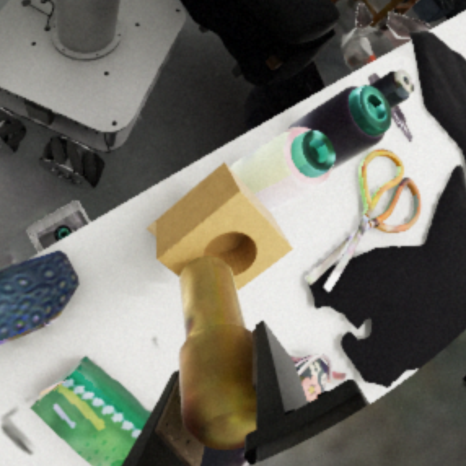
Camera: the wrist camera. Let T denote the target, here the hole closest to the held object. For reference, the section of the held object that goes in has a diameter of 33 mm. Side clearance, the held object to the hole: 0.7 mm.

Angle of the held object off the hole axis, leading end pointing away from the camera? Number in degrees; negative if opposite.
11

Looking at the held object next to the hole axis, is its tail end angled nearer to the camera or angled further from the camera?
nearer

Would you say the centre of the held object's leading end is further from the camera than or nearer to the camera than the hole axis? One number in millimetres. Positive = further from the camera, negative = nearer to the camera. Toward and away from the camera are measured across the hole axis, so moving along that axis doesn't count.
8
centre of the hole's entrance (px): [230, 255]
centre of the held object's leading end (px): [205, 278]
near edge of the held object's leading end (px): [199, 256]
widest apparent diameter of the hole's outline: 55 px
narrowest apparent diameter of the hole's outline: 43 px
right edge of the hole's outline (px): [256, 247]
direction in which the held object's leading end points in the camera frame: [0.02, -0.25, 0.97]
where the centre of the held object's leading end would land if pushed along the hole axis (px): [204, 272]
